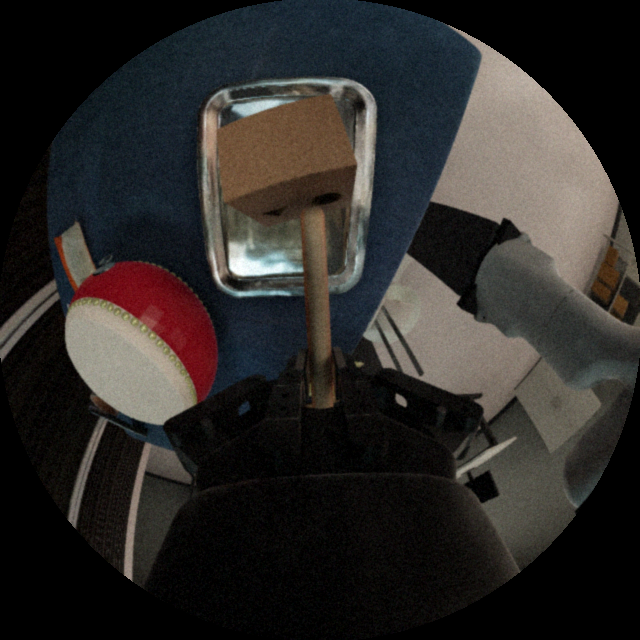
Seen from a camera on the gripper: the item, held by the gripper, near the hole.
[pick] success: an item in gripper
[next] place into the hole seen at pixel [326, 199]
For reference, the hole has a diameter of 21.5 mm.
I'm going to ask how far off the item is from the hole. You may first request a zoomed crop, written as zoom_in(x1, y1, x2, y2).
zoom_in(250, 170, 360, 280)
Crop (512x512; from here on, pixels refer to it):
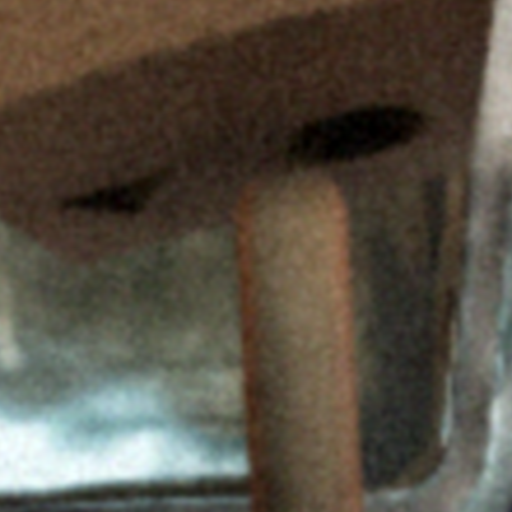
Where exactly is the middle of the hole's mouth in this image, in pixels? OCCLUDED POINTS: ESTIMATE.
x=353, y=135
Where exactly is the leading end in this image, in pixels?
x=288, y=176
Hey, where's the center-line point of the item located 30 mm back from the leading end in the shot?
x=299, y=378
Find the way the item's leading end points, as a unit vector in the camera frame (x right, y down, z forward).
[-0.05, -0.99, -0.16]
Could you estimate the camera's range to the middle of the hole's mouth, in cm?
16.3 cm
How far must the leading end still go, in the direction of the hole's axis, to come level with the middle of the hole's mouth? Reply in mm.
7 mm
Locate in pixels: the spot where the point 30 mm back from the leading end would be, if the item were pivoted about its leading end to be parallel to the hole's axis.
x=335, y=374
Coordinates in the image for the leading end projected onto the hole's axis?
x=364, y=176
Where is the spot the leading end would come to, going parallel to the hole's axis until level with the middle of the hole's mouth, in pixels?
x=278, y=133
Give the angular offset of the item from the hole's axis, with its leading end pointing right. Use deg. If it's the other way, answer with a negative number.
9.5
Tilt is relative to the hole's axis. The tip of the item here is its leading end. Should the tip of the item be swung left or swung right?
It should be swung left.
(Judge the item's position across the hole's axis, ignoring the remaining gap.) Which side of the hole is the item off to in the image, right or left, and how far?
Left, 11 mm
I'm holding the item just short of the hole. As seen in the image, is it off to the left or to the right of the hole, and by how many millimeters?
To the left, 11 mm
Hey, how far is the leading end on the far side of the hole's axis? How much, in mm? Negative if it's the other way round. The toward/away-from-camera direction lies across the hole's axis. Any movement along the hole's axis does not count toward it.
-8
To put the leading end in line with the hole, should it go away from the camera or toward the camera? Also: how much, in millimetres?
away, 8 mm
